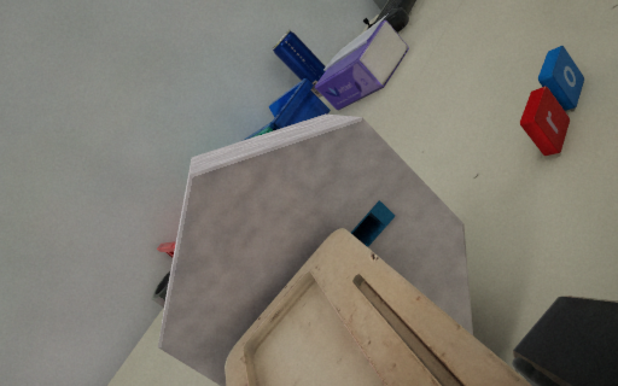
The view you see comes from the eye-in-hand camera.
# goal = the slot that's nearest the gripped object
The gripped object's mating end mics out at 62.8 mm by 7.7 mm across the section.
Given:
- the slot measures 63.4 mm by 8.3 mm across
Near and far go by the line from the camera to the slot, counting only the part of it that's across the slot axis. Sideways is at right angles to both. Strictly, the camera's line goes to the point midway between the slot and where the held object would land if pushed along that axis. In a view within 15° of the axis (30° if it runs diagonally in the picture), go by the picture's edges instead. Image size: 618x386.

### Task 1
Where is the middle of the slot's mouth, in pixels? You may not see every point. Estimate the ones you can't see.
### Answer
(322, 281)
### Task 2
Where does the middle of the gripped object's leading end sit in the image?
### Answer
(289, 296)
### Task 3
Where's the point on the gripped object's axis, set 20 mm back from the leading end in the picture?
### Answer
(301, 323)
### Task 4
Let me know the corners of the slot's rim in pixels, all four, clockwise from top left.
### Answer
(370, 212), (385, 225), (274, 350), (258, 339)
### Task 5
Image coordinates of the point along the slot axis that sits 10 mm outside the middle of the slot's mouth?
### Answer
(330, 293)
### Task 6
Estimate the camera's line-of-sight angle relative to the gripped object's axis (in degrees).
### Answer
28
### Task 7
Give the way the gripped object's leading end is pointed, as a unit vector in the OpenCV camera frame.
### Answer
[-0.24, -0.19, 0.95]
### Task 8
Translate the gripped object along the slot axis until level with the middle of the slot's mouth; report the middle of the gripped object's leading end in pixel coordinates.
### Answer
(286, 290)
